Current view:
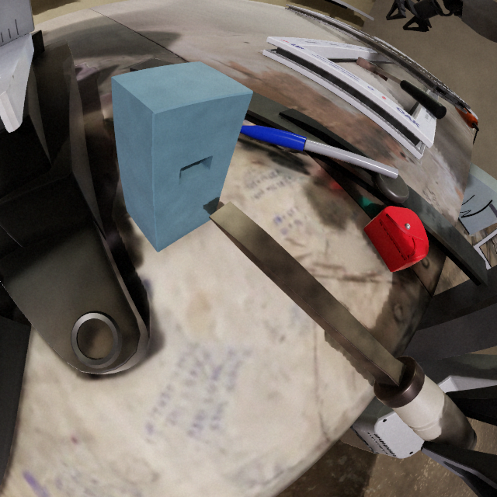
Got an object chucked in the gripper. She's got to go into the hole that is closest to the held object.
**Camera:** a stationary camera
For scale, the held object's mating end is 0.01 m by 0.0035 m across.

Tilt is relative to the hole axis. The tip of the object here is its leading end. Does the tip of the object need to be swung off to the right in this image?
Yes.
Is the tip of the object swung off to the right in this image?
No.
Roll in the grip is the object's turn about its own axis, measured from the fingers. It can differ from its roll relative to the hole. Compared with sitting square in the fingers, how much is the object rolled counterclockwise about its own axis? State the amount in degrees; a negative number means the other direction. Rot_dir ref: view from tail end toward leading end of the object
-5
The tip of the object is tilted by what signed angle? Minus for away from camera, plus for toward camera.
+6°
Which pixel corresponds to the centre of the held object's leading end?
(219, 209)
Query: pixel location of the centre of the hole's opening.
(195, 169)
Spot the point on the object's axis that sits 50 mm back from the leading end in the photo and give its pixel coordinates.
(329, 314)
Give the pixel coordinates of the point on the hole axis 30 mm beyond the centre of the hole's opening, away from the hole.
(253, 226)
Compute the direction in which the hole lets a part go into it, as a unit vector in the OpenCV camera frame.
[-0.68, -0.71, 0.19]
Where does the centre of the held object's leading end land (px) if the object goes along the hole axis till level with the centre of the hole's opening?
(187, 176)
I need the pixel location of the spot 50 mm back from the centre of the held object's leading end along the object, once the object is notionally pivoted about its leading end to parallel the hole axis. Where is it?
(328, 322)
